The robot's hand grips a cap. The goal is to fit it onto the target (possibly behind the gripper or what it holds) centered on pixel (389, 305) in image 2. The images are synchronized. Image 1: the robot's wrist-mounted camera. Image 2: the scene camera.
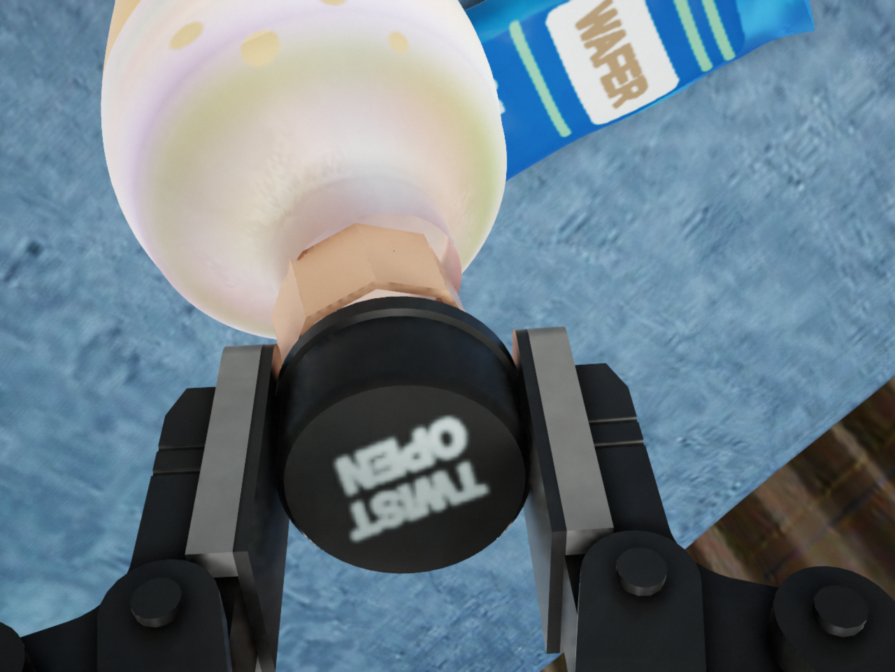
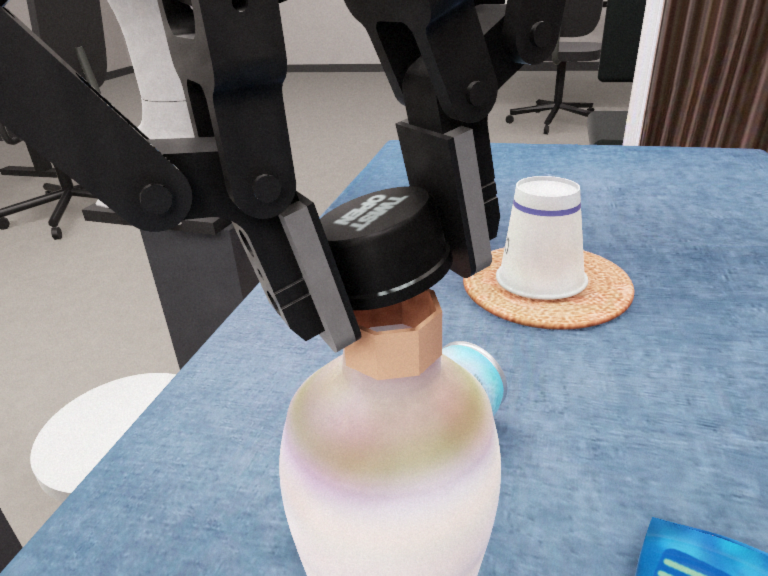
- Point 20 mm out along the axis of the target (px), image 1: (417, 460)
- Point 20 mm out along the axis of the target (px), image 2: (386, 235)
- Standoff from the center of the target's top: 9 mm
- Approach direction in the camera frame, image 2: [0.05, 0.87, 0.50]
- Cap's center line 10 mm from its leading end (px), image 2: (376, 238)
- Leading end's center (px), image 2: (389, 274)
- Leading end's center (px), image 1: (399, 402)
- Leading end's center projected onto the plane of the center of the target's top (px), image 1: (384, 358)
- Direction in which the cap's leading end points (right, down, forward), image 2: [0.30, 0.85, 0.44]
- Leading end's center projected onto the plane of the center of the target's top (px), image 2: (390, 305)
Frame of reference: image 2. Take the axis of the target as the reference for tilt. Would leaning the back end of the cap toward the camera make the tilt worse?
No
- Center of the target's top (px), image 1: (382, 358)
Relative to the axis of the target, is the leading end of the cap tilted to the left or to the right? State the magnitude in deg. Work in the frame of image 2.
15 degrees right
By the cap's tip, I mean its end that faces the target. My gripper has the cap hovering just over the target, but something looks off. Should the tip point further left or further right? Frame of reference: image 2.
Further left.
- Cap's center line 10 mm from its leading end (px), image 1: (400, 448)
